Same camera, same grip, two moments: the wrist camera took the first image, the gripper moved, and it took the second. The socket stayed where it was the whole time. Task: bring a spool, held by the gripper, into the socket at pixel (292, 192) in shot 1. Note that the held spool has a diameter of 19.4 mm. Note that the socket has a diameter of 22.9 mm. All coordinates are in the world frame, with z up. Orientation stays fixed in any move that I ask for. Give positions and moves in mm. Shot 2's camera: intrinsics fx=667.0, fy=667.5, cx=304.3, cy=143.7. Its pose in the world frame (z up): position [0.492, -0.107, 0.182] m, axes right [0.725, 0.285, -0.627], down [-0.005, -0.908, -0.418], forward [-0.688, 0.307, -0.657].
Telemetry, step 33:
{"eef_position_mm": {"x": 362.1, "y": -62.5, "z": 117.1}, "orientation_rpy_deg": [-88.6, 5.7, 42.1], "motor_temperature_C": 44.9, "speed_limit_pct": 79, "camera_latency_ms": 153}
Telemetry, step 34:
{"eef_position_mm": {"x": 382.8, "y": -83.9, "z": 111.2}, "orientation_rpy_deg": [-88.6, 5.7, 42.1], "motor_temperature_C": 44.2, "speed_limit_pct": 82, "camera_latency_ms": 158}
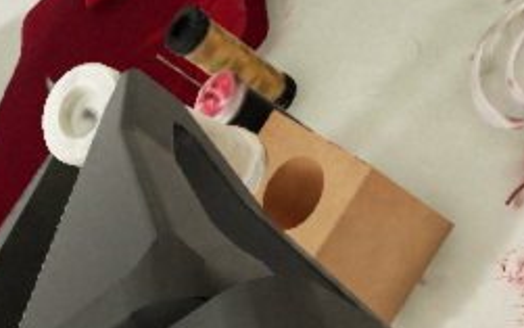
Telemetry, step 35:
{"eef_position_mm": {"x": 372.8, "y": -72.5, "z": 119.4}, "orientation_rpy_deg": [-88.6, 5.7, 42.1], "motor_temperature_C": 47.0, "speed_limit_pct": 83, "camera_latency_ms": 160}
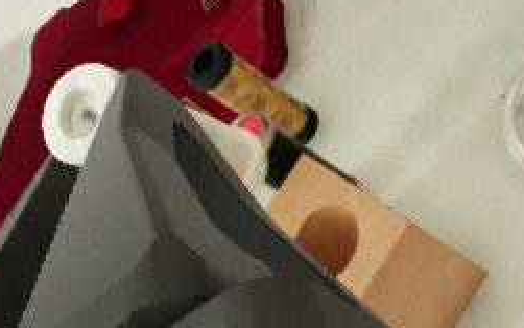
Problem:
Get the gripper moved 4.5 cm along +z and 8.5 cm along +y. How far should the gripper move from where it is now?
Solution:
{"x": 0.0, "y": 85.0, "z": 45.0}
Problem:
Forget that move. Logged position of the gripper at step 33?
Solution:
{"x": 362.1, "y": -62.5, "z": 117.1}
